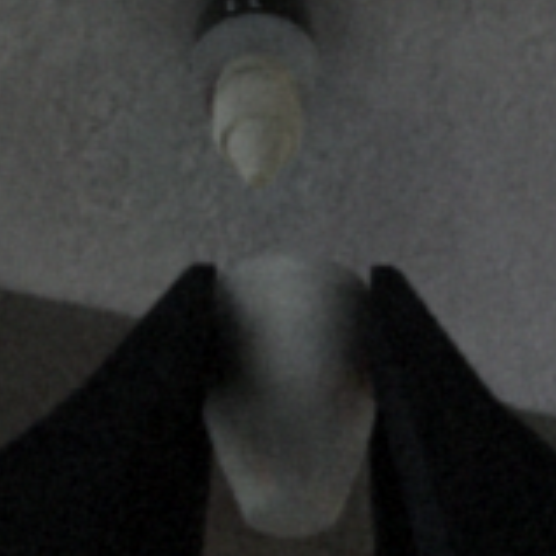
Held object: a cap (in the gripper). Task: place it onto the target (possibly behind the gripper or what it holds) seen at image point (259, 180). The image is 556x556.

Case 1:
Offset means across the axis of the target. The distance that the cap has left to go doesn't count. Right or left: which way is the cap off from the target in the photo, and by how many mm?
Right, 3.7 mm

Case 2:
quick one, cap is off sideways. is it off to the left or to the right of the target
to the right

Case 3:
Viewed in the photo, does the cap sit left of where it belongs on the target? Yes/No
No

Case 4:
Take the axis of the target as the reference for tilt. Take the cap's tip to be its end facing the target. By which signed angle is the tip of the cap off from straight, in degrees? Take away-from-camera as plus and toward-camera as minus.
-13°

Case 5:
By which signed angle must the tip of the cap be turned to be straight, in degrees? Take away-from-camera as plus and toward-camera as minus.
+13°

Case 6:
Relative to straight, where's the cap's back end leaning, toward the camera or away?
It's leaning away from the camera.
